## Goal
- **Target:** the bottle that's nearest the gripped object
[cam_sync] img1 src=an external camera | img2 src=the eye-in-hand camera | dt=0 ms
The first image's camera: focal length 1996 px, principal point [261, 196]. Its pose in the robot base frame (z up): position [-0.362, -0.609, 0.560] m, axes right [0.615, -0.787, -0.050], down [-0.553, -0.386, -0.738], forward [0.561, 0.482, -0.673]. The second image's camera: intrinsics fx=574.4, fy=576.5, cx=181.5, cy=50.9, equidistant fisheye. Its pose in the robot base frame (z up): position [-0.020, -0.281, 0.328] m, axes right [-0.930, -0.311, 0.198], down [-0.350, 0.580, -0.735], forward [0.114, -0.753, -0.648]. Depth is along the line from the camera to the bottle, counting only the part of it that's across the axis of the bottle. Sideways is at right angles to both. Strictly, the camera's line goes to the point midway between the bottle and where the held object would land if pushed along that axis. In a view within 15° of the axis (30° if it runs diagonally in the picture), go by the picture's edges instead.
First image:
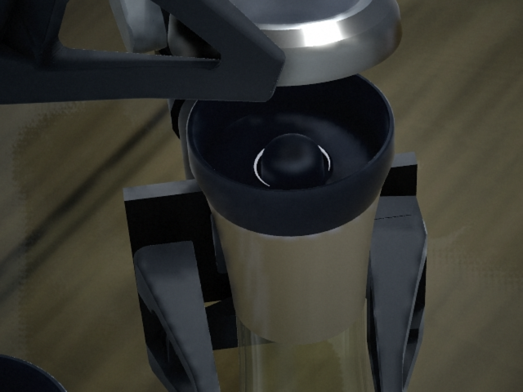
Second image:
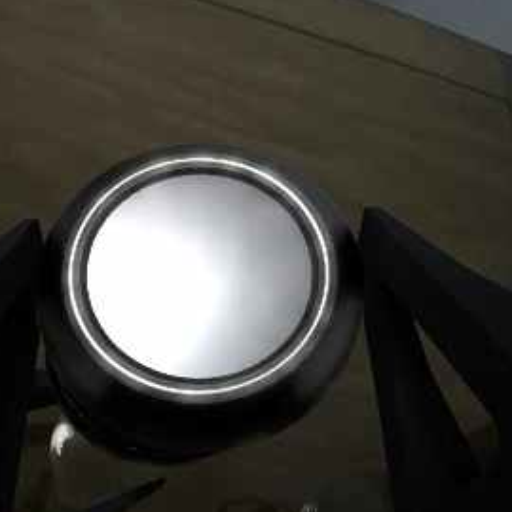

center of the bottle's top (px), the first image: [290, 123]
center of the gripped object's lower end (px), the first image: [285, 36]
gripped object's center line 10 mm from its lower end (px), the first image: [283, 3]
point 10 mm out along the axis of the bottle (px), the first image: [288, 95]
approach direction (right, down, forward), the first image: [0.05, 0.74, 0.67]
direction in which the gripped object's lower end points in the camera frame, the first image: [0.04, 0.88, 0.48]
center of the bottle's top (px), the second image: [168, 343]
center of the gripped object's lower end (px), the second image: [199, 292]
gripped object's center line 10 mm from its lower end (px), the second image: [199, 273]
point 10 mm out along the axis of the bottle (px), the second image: [176, 329]
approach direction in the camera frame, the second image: [-0.20, 0.74, 0.65]
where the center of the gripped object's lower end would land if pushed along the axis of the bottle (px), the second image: [170, 343]
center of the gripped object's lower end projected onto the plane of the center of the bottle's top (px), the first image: [289, 124]

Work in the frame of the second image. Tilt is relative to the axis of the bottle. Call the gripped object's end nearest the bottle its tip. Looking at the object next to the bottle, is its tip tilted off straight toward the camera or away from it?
Its tip is tilted off away from the camera.

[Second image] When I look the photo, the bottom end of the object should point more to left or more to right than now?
left

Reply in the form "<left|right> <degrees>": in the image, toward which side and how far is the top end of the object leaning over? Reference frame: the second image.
left 10

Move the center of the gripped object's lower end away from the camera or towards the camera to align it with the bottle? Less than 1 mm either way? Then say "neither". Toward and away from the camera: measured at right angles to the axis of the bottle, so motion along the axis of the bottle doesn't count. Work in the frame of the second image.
neither
